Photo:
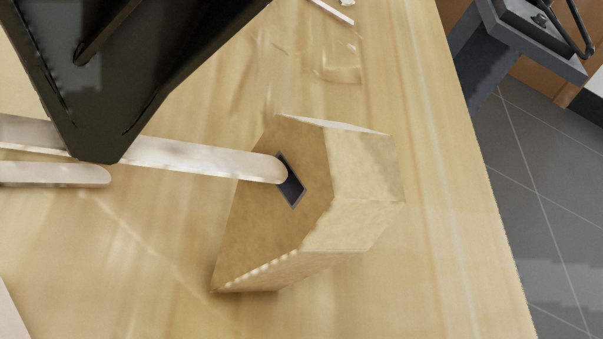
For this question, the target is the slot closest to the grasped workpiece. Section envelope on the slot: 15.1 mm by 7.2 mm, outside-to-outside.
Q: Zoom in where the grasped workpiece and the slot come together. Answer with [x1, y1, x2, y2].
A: [190, 90, 360, 260]
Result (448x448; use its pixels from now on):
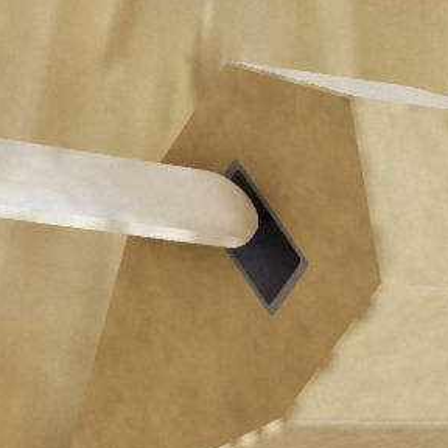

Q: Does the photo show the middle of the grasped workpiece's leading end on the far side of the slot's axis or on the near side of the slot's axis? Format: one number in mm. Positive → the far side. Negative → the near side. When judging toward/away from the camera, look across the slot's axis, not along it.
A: -2.7
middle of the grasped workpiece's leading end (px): (251, 213)
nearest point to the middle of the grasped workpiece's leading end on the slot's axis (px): (233, 235)

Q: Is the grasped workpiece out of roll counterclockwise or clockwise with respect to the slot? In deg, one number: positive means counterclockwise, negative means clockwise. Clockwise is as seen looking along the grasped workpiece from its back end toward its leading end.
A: -6

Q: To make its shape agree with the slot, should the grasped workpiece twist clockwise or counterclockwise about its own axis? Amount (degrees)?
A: counterclockwise, 6 deg
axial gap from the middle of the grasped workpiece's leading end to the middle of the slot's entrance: 3.0 mm

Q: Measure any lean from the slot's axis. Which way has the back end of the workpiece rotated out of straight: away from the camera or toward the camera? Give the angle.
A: Away from the camera, 5°

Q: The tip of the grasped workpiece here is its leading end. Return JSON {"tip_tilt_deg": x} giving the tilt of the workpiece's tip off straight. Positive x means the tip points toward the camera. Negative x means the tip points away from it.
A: {"tip_tilt_deg": 5}
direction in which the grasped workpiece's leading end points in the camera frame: [0.77, 0.12, 0.62]
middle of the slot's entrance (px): (253, 236)
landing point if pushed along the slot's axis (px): (271, 215)
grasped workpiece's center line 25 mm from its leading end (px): (61, 186)

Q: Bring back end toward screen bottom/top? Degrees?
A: Toward screen bottom, 3°

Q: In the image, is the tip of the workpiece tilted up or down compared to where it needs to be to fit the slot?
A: down
